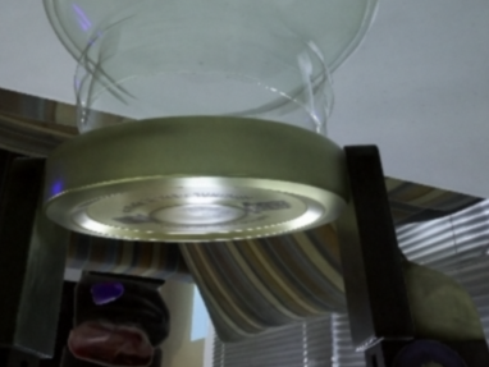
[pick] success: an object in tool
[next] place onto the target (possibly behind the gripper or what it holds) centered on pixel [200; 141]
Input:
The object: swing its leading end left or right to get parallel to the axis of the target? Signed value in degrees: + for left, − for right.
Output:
-5.1
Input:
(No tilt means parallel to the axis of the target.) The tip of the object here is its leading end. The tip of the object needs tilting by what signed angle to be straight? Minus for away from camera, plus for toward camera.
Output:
-7.3°
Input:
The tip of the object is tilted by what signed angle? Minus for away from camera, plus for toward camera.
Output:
+7.3°
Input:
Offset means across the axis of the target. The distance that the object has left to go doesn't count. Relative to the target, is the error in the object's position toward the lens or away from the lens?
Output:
Away from the lens
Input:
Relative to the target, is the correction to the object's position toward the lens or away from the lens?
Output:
Toward the lens
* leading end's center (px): (197, 171)
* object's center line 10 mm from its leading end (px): (197, 214)
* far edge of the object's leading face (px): (193, 204)
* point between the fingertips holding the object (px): (197, 145)
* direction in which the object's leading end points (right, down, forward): [-0.02, -0.92, 0.38]
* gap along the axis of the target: 6.2 mm
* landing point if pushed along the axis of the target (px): (199, 147)
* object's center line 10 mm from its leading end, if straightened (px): (193, 213)
